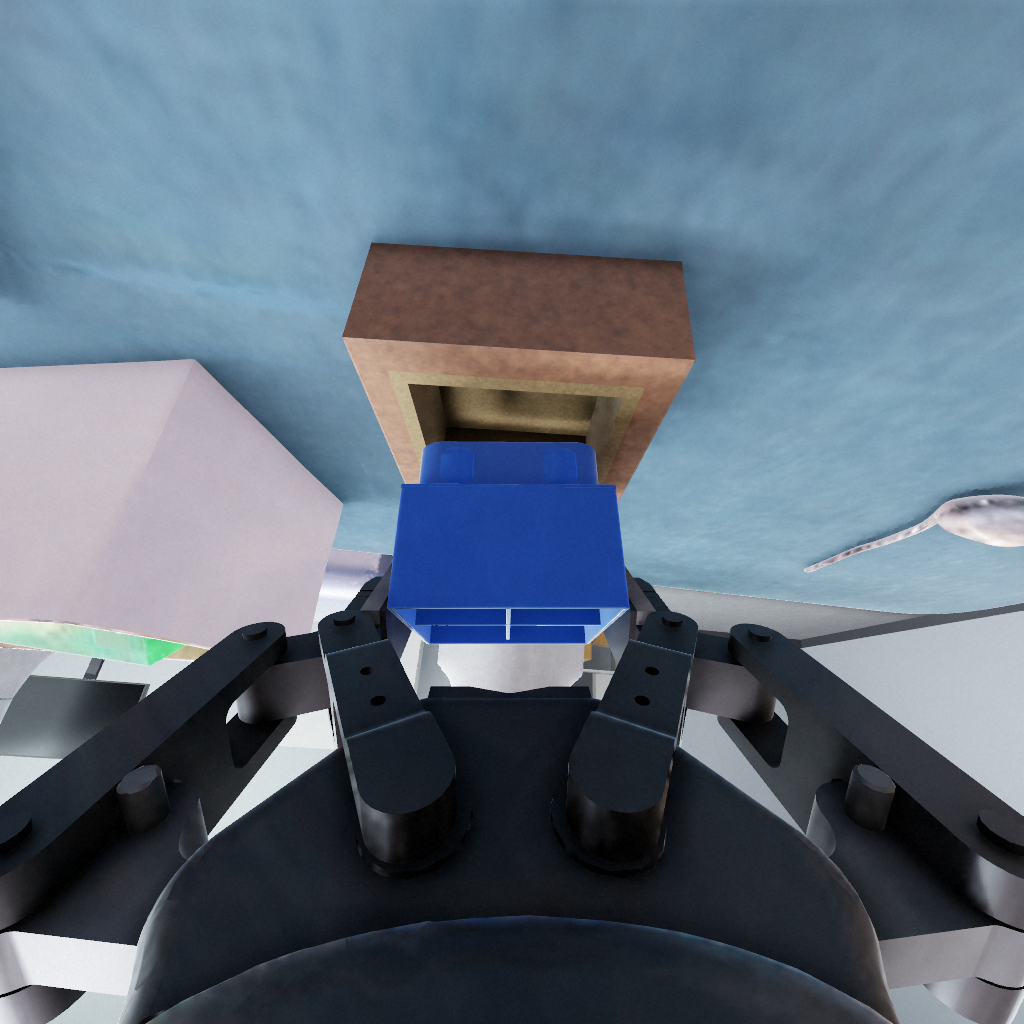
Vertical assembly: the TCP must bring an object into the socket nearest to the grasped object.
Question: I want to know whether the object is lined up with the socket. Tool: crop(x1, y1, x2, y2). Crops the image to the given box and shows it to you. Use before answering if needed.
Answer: crop(290, 230, 740, 680)
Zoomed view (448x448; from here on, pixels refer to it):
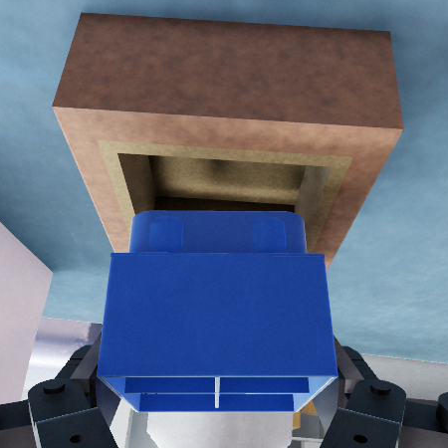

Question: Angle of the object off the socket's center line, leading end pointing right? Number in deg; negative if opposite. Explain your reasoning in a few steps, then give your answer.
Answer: Leading end at (217, 253)
50 mm back along its center line: (217, 385)
If it were straight, that would be at (206, 385)
The difference has a component of 10.5 px right
At about 3.0 px/mm, that's 10.5 / 3.0 = 3.5 mm
Its back end leans asin(3.5 / 50) = 4° that way, so its leading end points left
Answer: -4

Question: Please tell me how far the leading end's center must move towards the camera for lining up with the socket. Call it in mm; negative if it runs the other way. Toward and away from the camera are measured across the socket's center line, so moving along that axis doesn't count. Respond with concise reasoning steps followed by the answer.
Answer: Leading end at (217, 253), socket at (222, 218)
Gap along the axis ≈ 12.9 mm
Pushed straight in, it lands at (219, 224)
Its miss has a component of 5.9 px away from the camera
Scale that way ≈ 1.39 px/mm
Offset = 5.9 / 1.39 = 4.2 mm
Answer: +4.2

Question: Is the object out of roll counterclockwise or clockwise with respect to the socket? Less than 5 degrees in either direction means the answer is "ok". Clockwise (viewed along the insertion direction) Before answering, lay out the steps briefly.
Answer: Across its leading end, its midline runs from (141, 253) to (293, 253)
Matched to the socket, that would run from (141, 252) to (293, 253)
So it's rolled about 0°
Answer: ok

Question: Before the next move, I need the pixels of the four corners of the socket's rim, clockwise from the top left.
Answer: (117, 152), (332, 167), (295, 264), (146, 254)

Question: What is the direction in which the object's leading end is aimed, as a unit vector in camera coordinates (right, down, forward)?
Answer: [0.00, -0.91, 0.42]
